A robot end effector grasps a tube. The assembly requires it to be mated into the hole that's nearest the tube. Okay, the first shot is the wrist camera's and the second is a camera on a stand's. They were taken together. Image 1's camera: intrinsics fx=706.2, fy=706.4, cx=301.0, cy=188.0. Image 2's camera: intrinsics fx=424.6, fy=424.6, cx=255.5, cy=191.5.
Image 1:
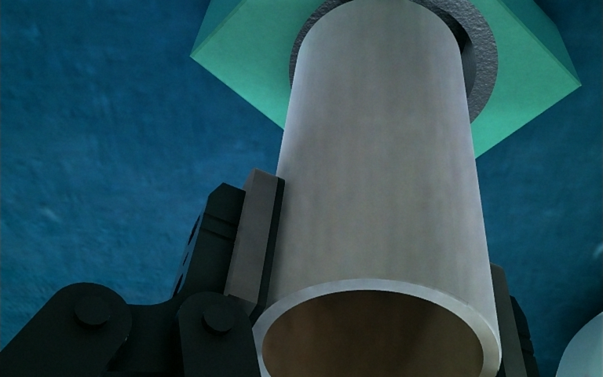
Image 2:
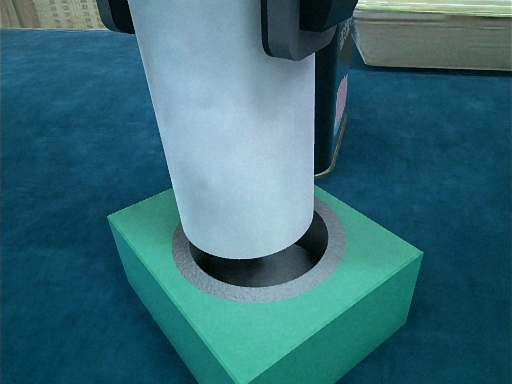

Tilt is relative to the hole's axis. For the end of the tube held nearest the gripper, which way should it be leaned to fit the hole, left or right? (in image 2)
right
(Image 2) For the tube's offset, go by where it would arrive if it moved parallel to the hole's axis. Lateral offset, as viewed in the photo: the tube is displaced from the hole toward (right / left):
Left
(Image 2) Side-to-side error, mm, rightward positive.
-3 mm
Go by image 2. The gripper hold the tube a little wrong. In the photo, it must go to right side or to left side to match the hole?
Right side
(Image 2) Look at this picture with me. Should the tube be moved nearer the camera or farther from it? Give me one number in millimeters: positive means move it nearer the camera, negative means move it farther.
+6 mm
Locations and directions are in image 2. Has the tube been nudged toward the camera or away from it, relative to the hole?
Away from it
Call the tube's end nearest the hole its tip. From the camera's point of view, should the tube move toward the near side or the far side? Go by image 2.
Toward the near side.
